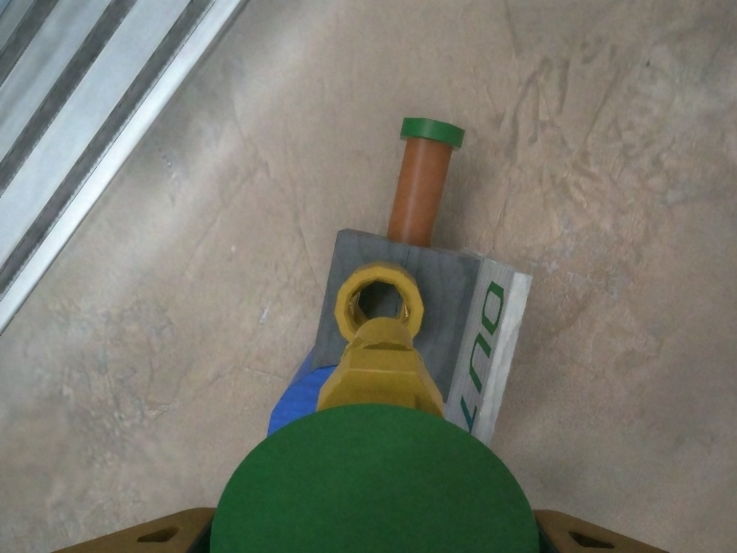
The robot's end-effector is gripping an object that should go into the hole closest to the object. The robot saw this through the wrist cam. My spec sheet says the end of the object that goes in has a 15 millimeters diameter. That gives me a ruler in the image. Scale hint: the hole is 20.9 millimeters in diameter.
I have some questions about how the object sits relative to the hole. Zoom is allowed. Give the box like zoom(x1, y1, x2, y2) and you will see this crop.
zoom(260, 200, 560, 500)
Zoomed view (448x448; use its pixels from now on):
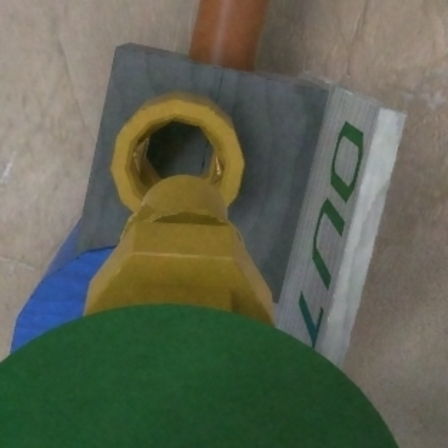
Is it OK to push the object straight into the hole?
No. Swing the object's tail end 21 degrees toward the top of the picture, pivoting on its leading end. Move the object 2 mm to the left. Then slide it straight in.
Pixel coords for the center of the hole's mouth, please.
(177, 166)
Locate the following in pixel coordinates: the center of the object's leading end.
(184, 206)
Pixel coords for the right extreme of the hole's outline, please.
(227, 166)
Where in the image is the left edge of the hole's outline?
(127, 165)
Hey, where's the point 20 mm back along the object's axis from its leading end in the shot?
(180, 280)
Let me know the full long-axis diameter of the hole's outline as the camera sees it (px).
99
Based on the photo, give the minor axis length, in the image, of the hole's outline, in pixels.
96
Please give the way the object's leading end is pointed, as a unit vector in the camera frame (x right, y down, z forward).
[0.05, -0.47, 0.88]
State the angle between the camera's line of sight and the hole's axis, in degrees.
11
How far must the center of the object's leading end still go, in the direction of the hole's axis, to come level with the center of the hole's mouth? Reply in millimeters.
Can't tell exactly when looking along the axis: roughly 33 to 51 mm. A side view would settle it.
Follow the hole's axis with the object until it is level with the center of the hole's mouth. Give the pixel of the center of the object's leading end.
(187, 167)
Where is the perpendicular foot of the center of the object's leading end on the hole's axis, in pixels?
(171, 204)
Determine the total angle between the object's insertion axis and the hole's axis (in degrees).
21
